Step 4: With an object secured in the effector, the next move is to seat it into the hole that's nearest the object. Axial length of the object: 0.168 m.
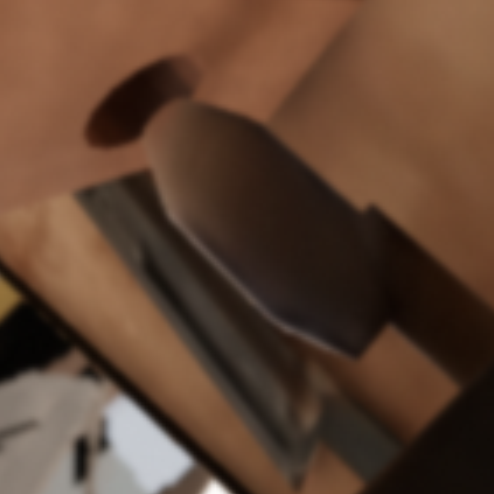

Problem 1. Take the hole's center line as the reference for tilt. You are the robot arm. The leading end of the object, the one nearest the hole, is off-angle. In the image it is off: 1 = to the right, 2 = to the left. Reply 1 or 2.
2

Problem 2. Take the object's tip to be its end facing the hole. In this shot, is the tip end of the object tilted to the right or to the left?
It's tilted to the left.

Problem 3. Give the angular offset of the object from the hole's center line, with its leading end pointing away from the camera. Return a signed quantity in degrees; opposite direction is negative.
+1

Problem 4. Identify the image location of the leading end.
(166, 120)

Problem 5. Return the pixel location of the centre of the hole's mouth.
(148, 102)

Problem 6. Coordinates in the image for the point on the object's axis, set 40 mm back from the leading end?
(377, 316)

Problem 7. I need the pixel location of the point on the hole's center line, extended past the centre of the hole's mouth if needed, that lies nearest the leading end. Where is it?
(161, 118)

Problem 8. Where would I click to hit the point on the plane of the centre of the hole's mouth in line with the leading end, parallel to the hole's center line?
(153, 104)

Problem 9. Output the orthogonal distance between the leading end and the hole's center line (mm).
1.7 mm
